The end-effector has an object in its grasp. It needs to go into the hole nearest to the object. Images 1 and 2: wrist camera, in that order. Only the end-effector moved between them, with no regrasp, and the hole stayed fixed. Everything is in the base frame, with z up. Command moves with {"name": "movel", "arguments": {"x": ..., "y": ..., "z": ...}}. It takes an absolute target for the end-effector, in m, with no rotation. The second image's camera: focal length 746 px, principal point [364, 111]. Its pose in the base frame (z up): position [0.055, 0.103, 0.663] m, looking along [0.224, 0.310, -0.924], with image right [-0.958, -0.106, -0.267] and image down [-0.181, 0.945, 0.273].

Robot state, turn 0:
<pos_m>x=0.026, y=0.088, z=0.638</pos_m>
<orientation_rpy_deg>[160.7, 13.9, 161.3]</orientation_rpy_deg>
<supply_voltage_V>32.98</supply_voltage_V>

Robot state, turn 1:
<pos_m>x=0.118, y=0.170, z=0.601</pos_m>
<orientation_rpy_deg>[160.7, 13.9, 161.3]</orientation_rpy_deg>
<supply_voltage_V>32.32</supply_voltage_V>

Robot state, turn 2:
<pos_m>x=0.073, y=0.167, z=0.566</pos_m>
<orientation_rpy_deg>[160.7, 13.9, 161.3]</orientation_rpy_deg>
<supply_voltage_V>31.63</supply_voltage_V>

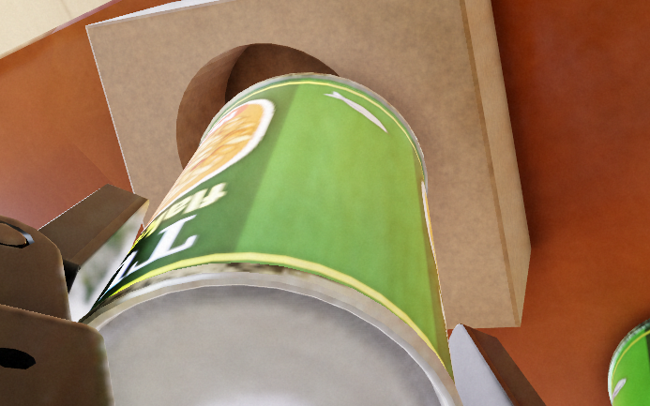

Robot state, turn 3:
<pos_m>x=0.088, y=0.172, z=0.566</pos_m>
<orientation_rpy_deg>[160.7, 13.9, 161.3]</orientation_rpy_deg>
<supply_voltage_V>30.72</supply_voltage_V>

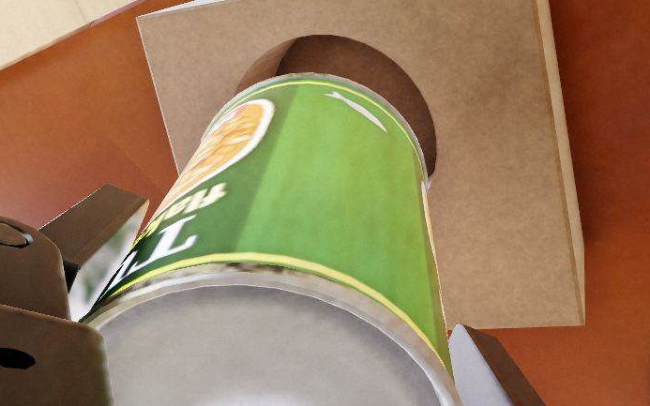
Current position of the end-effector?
x=0.088, y=0.172, z=0.566

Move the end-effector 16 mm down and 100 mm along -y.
{"name": "movel", "arguments": {"x": 0.088, "y": 0.072, "z": 0.550}}

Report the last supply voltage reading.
30.72 V
